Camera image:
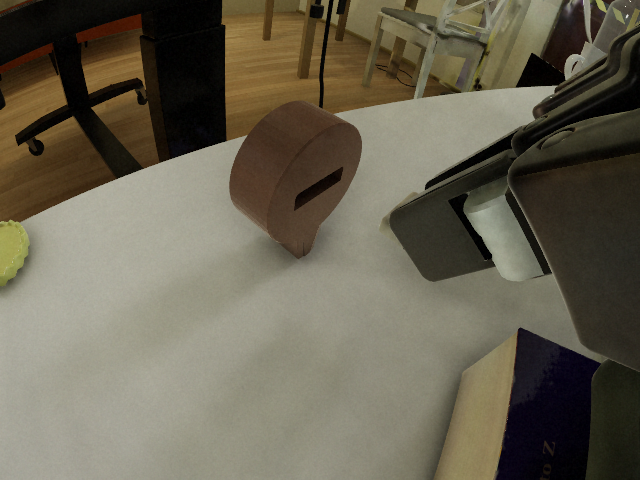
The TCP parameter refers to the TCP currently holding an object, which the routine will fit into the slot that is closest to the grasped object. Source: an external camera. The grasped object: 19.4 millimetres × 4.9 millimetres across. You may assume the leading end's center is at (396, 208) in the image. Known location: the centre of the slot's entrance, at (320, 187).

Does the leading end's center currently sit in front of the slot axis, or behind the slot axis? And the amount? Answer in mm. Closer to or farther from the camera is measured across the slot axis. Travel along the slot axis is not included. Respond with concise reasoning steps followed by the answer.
Leading end at (396, 208), slot at (320, 187)
Gap along the axis ≈ 18.1 mm
Pushed straight in, it lands at (348, 176)
Its miss has a component of 17.9 px away from the viewer
Scale that way ≈ 1.35 px/mm
Offset = 17.9 / 1.35 = 13.3 mm
=> 13.3 mm behind
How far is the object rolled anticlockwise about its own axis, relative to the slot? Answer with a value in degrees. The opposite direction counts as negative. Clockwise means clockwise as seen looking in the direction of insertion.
+1
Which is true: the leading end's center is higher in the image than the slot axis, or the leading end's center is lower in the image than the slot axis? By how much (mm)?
7.2 mm higher
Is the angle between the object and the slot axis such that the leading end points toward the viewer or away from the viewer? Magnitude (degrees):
1° away
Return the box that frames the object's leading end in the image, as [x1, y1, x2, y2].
[376, 190, 412, 227]
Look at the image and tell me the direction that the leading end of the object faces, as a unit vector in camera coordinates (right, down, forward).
[-0.74, -0.57, 0.36]
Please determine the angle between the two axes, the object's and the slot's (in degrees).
1
